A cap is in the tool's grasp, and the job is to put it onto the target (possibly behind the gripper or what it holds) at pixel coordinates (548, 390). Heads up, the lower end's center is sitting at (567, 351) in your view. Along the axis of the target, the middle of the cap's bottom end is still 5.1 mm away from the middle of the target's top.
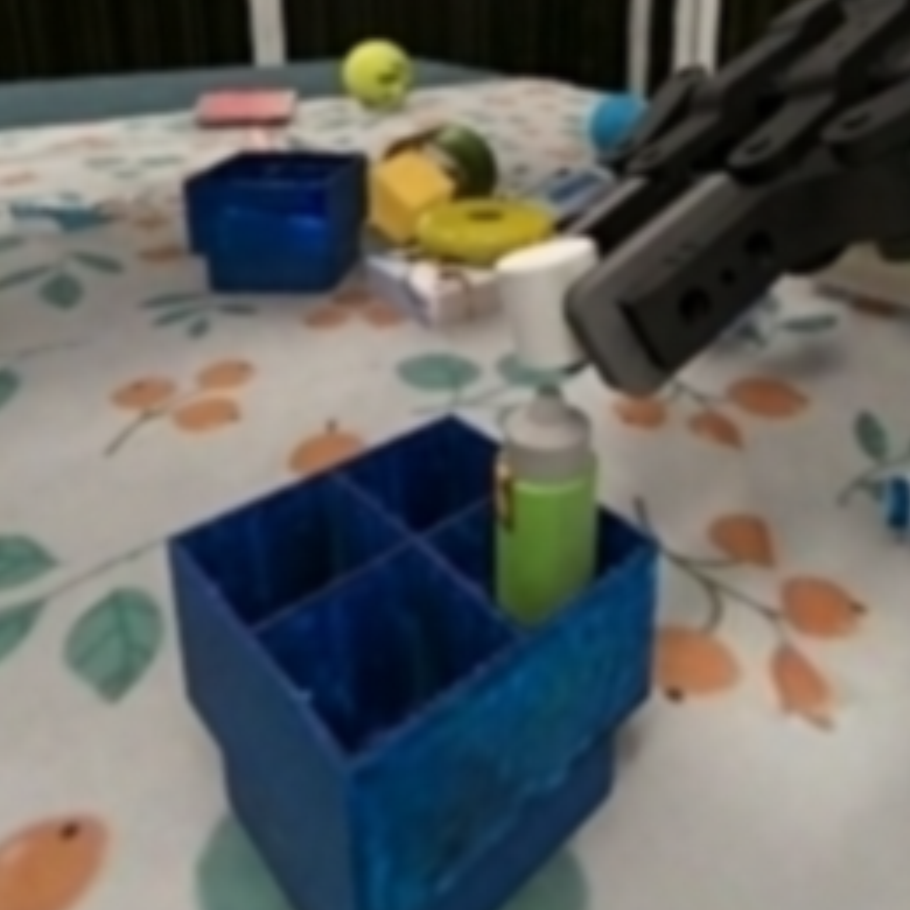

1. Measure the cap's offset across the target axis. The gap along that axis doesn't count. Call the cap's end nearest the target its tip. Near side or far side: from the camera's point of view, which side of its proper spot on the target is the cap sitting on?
Far side

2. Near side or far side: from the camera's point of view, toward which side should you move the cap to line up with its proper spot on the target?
Near side

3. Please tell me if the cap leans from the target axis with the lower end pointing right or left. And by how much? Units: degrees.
14° right

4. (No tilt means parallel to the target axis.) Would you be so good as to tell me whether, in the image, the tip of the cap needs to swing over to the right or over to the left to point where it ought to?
It needs to swing 14° over to the left.

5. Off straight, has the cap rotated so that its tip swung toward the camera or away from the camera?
Toward the camera

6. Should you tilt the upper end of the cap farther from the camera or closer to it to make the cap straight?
closer

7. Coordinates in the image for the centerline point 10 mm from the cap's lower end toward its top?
(555, 297)

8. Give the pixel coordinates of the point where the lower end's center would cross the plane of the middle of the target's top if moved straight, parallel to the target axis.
(567, 377)

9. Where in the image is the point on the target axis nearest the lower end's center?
(549, 364)

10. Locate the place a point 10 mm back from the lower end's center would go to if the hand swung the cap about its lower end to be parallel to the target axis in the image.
(569, 298)
